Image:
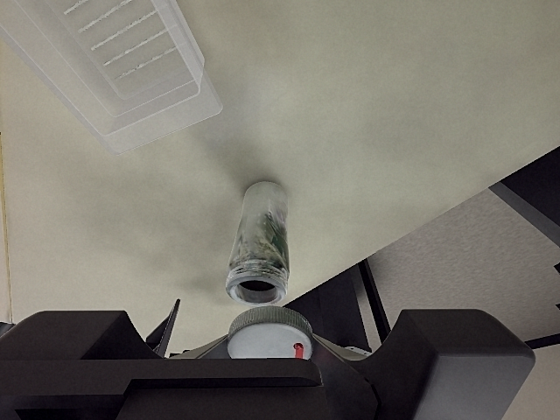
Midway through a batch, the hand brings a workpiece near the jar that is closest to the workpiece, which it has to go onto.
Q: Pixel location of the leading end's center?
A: (270, 333)
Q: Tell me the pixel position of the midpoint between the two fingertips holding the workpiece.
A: (268, 339)
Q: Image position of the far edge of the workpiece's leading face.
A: (268, 356)
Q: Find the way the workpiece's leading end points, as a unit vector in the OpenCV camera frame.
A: [0.00, -0.46, 0.89]
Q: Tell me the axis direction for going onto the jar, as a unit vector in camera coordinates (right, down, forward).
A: [0.02, -0.65, 0.76]
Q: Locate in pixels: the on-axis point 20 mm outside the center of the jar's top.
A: (253, 320)
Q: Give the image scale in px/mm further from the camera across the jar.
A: 0.7
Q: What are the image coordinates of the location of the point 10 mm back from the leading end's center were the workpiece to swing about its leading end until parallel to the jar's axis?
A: (269, 351)
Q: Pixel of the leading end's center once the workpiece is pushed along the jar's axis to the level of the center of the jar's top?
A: (272, 292)
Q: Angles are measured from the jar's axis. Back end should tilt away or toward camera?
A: away
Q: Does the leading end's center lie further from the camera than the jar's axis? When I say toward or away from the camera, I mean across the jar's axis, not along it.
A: No
